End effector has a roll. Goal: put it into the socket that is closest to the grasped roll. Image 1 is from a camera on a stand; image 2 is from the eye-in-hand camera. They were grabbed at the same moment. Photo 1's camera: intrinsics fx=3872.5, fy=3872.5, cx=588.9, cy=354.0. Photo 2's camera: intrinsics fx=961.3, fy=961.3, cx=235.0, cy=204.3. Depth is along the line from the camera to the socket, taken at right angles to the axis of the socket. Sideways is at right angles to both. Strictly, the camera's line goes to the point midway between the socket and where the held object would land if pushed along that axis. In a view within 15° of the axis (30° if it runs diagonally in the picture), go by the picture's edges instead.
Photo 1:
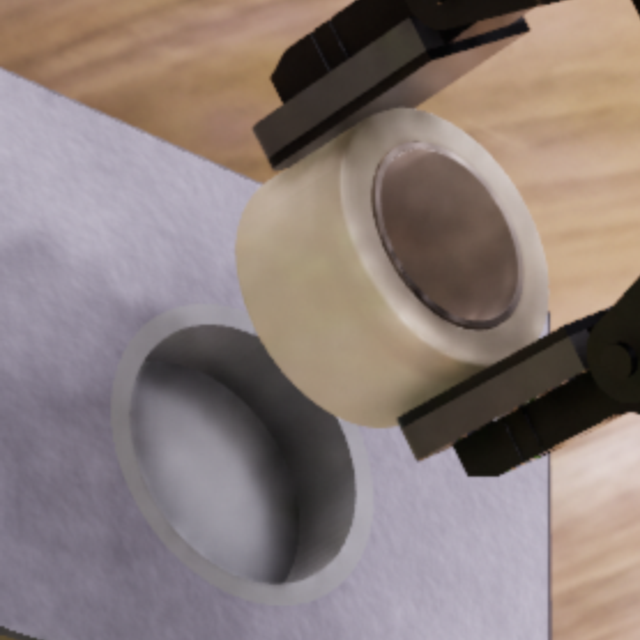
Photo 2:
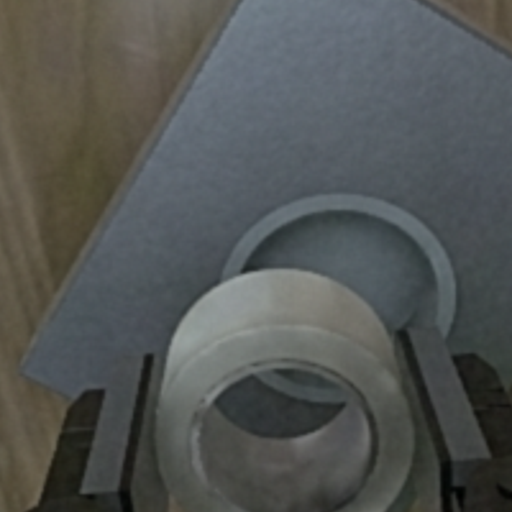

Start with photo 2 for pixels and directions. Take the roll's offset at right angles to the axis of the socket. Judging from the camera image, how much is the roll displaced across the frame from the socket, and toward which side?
12 mm toward the left
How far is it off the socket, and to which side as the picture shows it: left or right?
12 mm to the left
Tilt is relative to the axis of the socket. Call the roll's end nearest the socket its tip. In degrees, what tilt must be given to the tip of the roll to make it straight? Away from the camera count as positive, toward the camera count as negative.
-4°
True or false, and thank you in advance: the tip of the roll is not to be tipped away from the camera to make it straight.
True
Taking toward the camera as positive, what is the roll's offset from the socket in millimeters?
3 mm
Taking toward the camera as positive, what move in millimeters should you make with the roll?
-3 mm
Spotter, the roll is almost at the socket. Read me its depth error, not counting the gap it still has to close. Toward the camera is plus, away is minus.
+3 mm
